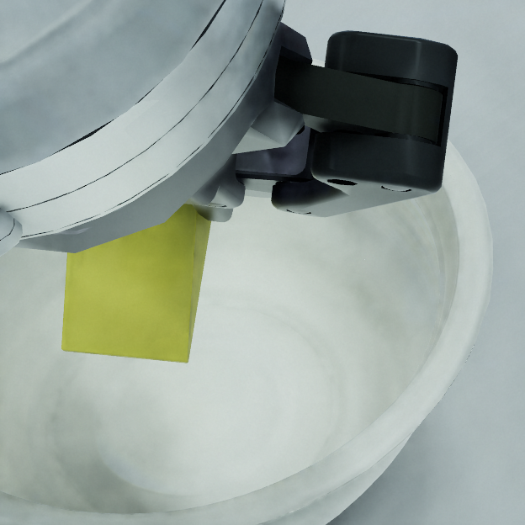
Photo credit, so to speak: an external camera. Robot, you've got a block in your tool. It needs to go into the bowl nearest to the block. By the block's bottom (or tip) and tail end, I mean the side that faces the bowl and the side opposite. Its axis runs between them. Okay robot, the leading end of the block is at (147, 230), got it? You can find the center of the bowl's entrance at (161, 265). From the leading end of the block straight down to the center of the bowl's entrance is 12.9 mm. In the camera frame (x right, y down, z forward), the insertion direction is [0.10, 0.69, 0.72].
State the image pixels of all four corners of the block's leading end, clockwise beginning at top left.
(108, 103), (229, 112), (188, 363), (62, 351)
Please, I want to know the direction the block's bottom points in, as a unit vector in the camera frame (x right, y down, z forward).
[0.17, 0.32, 0.93]
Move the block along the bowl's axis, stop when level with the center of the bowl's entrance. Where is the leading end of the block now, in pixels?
(156, 267)
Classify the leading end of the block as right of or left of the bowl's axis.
Left
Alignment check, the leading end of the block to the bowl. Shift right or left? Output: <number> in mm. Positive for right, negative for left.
1
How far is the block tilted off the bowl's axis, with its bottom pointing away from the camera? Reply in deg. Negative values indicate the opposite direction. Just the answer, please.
23
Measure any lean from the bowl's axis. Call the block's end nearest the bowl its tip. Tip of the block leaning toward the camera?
No
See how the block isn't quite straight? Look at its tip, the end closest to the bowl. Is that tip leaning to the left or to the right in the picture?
Right
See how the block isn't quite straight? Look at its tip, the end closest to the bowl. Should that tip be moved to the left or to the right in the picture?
Left
